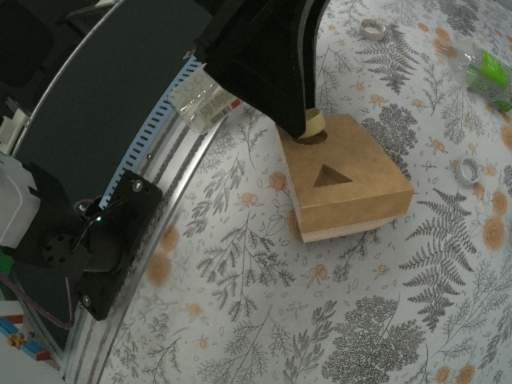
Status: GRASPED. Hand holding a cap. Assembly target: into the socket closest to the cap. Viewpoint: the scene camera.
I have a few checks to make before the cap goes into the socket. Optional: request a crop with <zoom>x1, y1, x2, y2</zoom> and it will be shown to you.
<zoom>260, 90, 360, 190</zoom>
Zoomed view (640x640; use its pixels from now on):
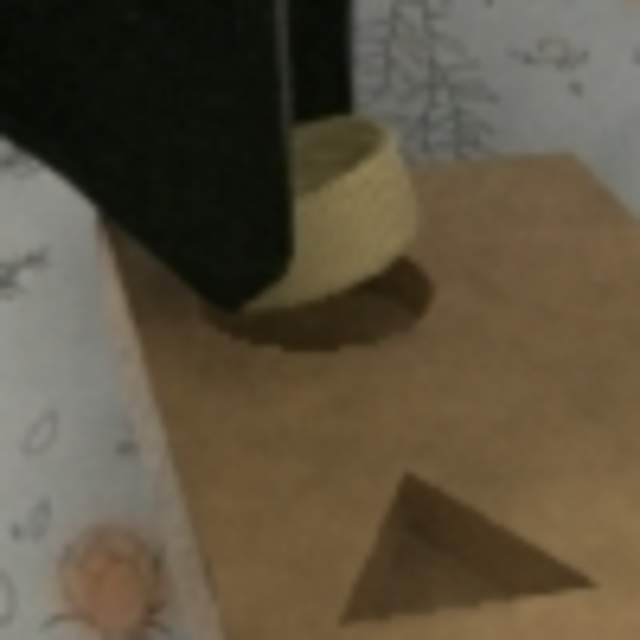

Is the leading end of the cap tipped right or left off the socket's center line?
right

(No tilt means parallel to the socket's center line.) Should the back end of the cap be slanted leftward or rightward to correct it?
It should be slanted rightward.

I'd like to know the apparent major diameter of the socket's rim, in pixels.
242 px

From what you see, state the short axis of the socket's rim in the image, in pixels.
114 px

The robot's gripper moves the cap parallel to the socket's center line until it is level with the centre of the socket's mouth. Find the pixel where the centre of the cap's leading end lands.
(314, 288)

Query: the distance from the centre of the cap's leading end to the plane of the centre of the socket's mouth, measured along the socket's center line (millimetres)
4.5 mm

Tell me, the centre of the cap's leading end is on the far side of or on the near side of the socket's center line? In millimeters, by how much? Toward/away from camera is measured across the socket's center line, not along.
far side, 0.3 mm

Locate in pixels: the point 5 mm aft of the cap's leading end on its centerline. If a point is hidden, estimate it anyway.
(301, 224)

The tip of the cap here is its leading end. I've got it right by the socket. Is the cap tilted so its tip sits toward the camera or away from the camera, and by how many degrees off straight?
Tip toward the camera, 4°

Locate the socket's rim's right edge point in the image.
(433, 289)

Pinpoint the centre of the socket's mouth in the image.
(312, 289)

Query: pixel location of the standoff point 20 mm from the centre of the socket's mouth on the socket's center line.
(307, 150)
